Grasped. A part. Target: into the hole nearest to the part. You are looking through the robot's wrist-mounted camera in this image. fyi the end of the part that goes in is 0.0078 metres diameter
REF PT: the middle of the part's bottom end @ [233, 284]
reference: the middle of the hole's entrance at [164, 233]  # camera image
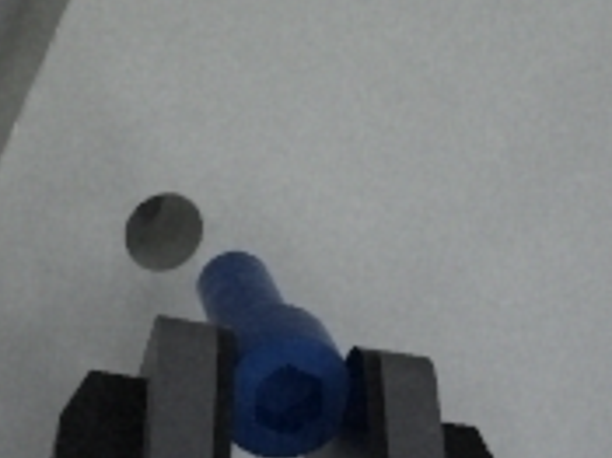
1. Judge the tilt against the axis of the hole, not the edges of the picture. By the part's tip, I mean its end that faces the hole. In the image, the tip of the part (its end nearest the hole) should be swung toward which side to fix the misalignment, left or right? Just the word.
left

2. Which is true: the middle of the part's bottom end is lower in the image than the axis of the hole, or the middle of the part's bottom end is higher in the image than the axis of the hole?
lower

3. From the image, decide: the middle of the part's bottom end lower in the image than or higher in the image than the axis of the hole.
lower

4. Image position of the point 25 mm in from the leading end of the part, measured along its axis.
[283, 392]

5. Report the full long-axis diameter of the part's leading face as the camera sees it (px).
75 px

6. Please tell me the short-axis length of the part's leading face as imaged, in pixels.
67 px

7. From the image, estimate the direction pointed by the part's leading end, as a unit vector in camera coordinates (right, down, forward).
[-0.23, -0.43, 0.87]

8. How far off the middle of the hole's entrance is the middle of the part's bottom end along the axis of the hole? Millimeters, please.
12.5 mm

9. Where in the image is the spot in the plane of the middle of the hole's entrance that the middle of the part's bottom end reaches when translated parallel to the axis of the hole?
[189, 243]

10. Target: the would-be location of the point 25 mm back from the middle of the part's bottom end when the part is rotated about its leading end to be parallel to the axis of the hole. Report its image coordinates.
[339, 384]

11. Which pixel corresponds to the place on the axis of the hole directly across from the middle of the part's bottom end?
[206, 273]
